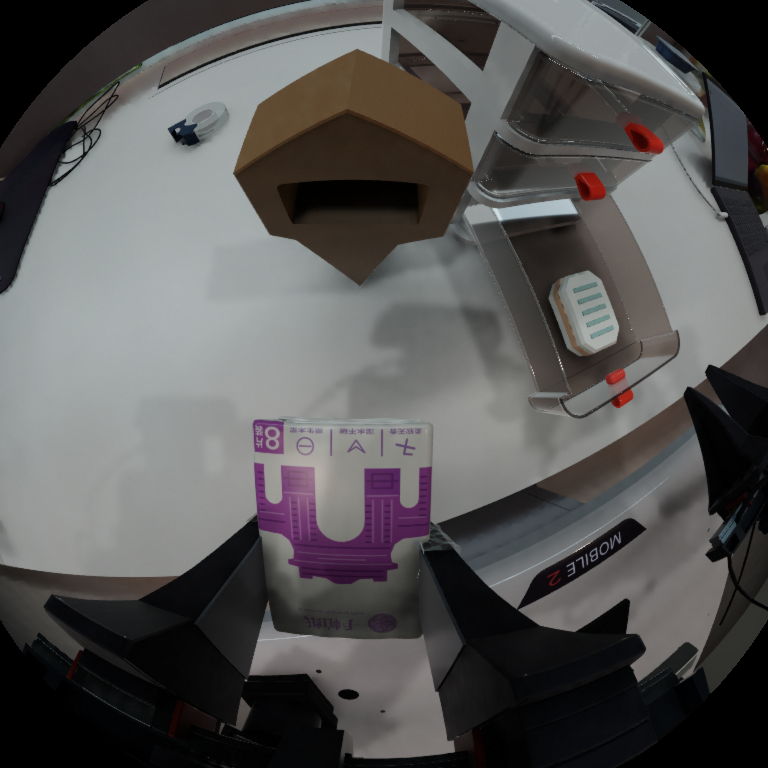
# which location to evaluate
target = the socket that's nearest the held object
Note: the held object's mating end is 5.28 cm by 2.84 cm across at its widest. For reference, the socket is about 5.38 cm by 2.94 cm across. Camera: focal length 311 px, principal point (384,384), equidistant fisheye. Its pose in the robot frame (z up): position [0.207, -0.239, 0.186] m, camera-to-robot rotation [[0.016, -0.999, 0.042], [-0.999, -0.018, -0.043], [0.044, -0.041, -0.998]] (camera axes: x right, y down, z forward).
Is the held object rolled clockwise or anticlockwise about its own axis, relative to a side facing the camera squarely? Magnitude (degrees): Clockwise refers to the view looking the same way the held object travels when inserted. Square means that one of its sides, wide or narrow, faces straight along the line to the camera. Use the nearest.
Anticlockwise, 6 degrees
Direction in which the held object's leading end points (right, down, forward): [0.00, -1.00, 0.06]
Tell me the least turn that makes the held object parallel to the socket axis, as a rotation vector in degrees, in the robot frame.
[0, -1, -1]
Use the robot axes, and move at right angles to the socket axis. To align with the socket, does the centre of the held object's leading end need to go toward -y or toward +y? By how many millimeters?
+y, 0.2 mm
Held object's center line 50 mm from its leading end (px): (346,561)
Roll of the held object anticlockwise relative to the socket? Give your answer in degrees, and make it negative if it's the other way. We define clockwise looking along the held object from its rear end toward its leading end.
1
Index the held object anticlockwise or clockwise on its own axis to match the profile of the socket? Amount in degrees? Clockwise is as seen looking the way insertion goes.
Clockwise, 1 degree
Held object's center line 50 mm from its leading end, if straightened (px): (345,560)
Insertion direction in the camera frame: [0.02, -1.00, 0.04]
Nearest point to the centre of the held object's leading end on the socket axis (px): (344,417)
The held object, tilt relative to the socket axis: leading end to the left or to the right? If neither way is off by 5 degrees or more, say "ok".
ok
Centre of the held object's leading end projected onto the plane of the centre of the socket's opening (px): (353,199)
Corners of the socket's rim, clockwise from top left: (274,183), (431,183), (418,225), (292,224)
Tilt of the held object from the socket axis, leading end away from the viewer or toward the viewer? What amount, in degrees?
Away, 1 degree
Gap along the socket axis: 78.7 mm
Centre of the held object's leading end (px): (344,418)
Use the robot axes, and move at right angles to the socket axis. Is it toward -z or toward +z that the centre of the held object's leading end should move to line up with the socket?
-z
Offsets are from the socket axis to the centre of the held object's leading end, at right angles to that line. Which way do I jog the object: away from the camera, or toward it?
away
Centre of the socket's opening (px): (353,203)
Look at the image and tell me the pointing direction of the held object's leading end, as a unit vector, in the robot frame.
[1.00, 0.01, -0.02]
